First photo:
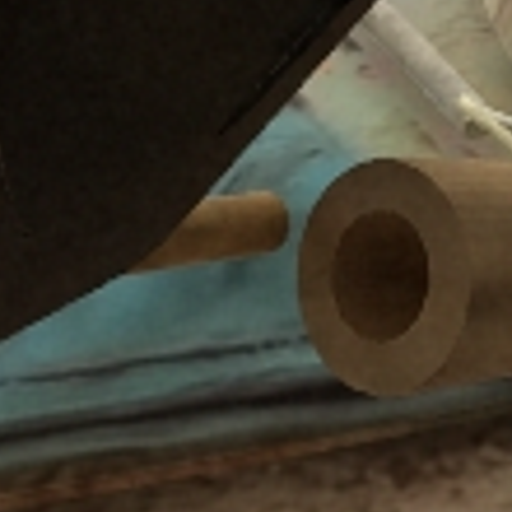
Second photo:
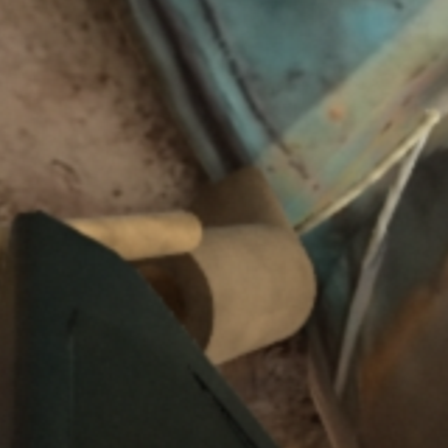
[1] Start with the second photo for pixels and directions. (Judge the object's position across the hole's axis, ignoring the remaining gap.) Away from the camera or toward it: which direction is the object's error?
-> Toward the camera.
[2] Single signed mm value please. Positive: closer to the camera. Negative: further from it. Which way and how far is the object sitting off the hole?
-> 7
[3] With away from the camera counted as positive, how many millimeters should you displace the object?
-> 7 mm
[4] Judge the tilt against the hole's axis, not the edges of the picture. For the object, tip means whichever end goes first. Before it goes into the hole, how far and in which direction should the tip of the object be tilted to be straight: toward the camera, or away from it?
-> 5° away from the camera
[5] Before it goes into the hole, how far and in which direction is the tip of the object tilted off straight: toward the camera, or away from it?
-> 5° toward the camera
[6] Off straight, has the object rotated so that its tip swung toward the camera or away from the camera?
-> Toward the camera
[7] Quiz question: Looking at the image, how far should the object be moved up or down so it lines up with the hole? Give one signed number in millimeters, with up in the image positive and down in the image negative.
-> -8 mm
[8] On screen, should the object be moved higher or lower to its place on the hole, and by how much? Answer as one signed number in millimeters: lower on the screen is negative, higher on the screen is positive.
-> -8 mm
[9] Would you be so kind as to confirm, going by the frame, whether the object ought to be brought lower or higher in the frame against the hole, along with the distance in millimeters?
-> Lower, 8 mm
